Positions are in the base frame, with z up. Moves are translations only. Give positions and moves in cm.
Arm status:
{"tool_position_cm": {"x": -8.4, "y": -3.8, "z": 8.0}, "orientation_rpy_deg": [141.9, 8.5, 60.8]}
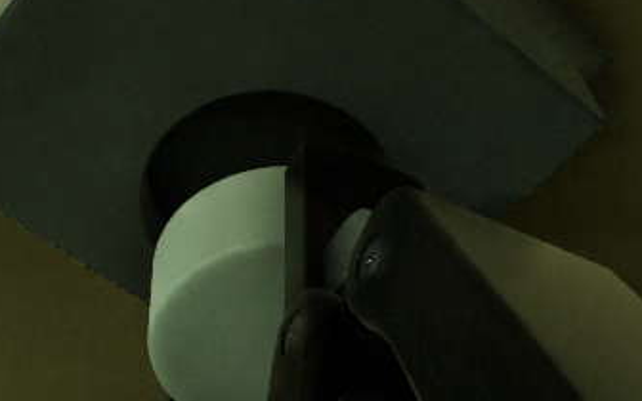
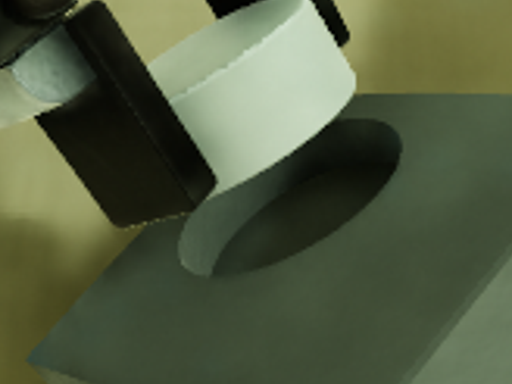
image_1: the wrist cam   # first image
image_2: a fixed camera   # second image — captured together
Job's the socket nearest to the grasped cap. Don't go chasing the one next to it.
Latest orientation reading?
[141.9, 8.5, 60.8]

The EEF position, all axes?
{"x": -8.4, "y": -3.8, "z": 8.0}
